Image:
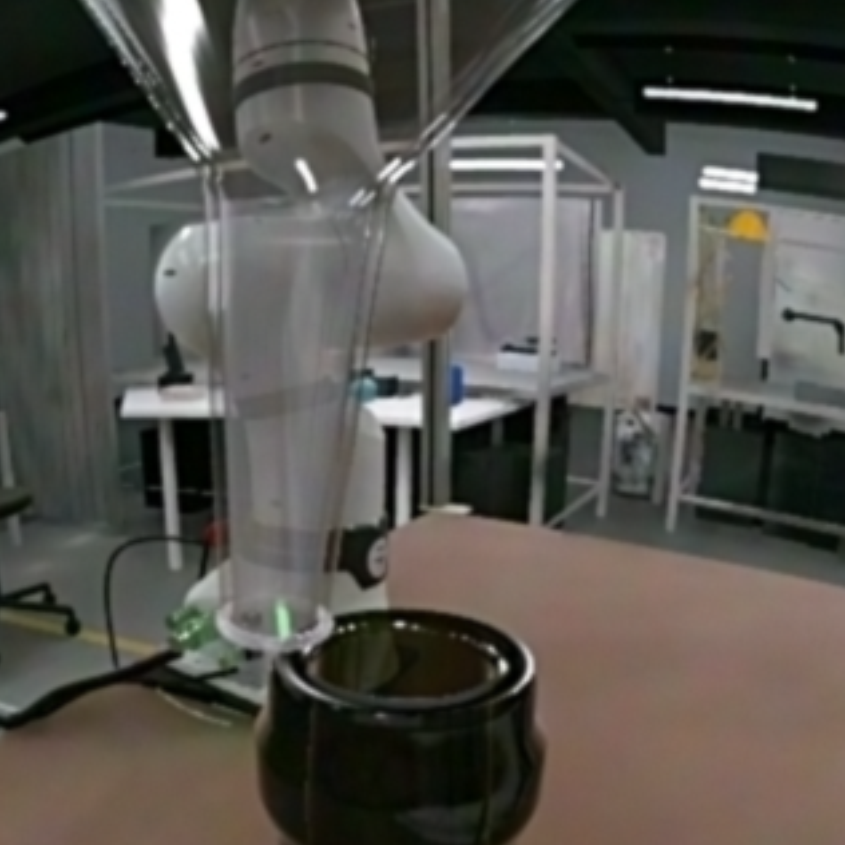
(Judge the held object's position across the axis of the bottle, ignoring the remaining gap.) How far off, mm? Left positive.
13.7 mm
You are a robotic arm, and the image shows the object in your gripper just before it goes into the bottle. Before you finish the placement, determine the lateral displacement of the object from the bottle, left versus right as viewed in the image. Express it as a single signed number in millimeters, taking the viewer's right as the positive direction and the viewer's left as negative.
-13.7 mm
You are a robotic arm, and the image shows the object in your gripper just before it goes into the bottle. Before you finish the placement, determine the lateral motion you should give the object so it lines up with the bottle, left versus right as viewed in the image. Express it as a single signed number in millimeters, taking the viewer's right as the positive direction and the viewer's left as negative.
+13.7 mm
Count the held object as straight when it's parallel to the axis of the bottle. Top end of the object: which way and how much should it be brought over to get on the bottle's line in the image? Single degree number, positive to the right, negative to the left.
-4.5°
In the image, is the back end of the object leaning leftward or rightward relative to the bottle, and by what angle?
Rightward, 4.5°
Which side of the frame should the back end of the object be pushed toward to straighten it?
Left
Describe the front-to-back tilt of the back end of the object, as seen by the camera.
Leaning toward the camera
